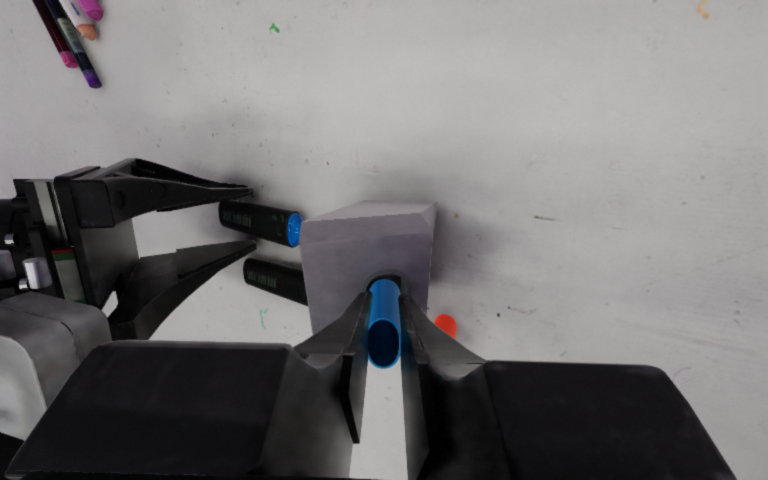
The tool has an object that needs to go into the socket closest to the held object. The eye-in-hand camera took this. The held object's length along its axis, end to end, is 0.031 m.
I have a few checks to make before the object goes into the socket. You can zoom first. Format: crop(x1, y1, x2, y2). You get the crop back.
crop(330, 270, 460, 400)
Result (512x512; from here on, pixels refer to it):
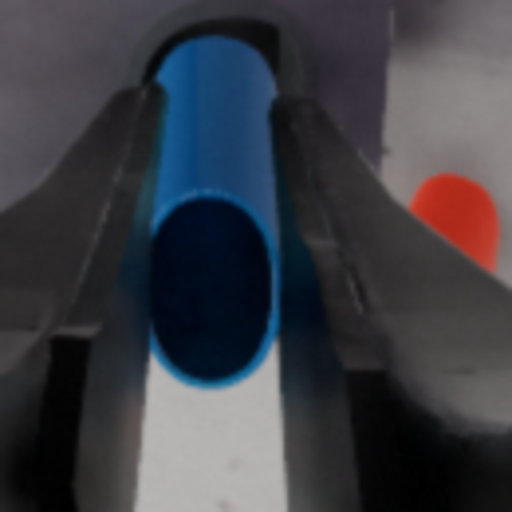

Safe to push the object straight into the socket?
Not yet. Tilt the object's back end 9 degrees right and 9 degrees away from the camera, pivoting on its leading end. Then guide it straight in.
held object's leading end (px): (215, 129)
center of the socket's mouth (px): (221, 121)
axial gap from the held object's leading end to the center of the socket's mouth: 0.0035 m
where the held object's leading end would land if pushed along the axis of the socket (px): (210, 112)
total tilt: 13 degrees
